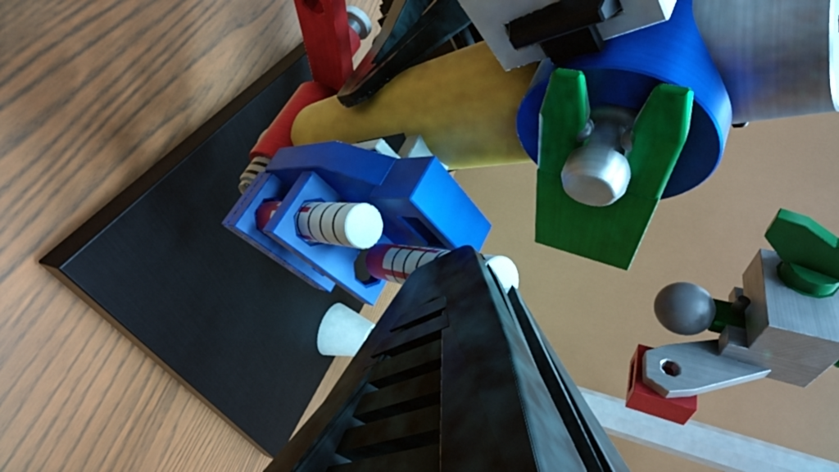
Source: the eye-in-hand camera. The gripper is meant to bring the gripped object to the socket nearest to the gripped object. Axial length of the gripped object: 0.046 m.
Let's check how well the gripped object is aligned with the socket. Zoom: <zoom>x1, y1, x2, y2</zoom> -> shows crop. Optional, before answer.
<zoom>320, 190, 460, 330</zoom>
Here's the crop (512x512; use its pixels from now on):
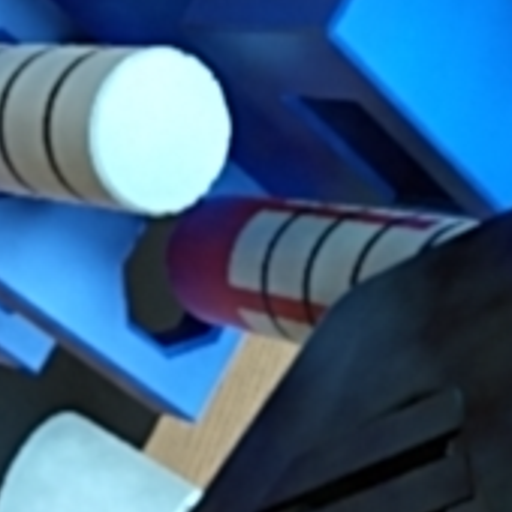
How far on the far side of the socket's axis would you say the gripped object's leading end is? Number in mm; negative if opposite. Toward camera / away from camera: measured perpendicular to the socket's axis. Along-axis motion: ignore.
0.2
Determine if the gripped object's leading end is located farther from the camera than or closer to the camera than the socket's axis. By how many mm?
0.2 mm farther
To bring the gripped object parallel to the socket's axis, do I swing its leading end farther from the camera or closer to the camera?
closer
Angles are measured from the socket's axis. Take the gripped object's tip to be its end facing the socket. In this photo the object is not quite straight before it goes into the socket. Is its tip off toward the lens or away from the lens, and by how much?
Away from the lens, 11°
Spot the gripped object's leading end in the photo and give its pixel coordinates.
[207, 255]
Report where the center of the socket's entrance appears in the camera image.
[183, 278]
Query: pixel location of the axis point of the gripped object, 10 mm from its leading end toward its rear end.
[277, 268]
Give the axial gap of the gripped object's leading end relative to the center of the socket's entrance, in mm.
1.9
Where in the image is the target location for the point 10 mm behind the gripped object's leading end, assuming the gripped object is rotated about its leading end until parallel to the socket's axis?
[300, 271]
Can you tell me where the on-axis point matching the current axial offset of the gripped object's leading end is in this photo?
[199, 281]
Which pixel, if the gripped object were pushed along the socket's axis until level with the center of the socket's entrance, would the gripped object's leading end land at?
[191, 252]
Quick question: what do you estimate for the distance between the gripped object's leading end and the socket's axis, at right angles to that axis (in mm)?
1.9
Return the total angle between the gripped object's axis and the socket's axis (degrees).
11
